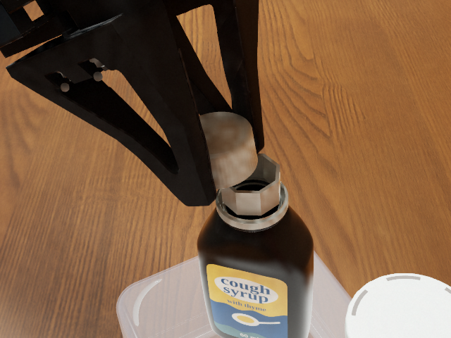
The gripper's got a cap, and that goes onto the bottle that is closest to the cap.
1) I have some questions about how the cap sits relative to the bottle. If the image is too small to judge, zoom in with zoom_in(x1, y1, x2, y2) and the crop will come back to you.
zoom_in(130, 70, 310, 250)
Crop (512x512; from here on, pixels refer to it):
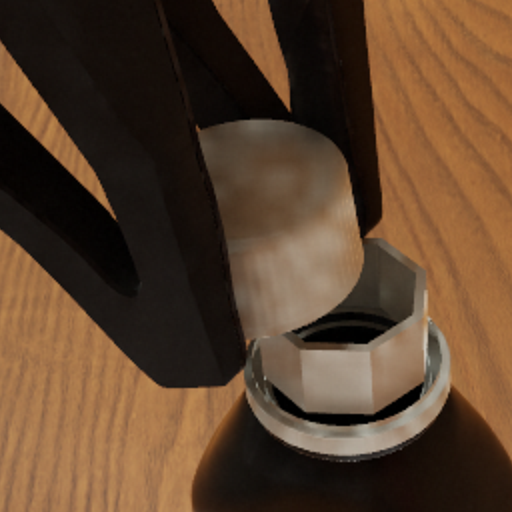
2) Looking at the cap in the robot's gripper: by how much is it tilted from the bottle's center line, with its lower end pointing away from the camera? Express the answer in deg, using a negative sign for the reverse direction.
-4
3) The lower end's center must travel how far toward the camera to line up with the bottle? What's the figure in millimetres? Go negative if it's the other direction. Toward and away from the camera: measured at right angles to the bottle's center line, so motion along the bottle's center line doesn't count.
2.0
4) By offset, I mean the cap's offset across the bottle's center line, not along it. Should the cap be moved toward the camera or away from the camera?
toward the camera
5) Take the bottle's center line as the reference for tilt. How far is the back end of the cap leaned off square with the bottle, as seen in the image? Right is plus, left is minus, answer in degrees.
-4°
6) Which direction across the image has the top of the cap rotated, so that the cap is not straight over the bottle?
Left
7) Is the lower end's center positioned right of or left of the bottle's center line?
Left
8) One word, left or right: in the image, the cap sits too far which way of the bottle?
left
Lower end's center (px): [256, 269]
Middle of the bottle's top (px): [342, 292]
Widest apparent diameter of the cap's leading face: 216 px
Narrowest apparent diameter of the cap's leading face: 133 px
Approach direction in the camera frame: [0.07, 0.73, 0.68]
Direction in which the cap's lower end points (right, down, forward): [0.15, 0.77, 0.62]
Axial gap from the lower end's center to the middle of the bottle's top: 3.9 mm
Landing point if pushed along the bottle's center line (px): [258, 289]
